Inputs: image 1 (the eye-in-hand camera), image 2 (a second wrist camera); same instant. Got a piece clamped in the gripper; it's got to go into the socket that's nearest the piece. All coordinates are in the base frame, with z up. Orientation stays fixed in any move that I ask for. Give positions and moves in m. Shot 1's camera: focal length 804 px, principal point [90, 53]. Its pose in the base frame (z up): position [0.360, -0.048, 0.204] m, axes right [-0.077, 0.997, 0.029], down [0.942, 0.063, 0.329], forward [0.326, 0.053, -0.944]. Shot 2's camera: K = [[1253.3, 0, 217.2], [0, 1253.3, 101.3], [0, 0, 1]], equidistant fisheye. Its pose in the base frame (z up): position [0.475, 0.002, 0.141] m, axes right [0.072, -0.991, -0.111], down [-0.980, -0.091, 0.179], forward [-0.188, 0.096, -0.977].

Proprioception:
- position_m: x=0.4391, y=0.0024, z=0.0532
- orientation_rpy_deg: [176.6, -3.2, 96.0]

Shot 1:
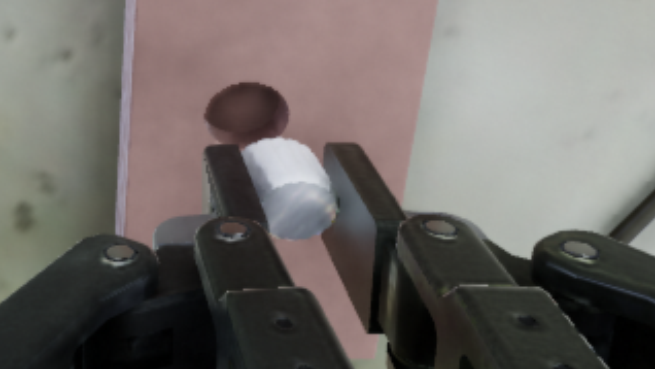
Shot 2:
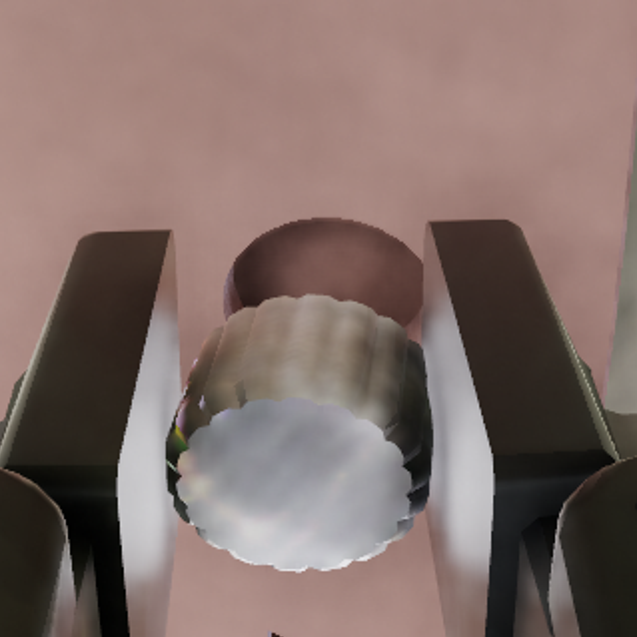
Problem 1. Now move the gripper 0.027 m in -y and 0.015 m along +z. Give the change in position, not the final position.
x=0.0000, y=-0.0270, z=0.0150
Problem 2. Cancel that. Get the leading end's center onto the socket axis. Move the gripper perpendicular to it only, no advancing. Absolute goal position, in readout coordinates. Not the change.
x=0.4374, y=0.0017, z=0.0532
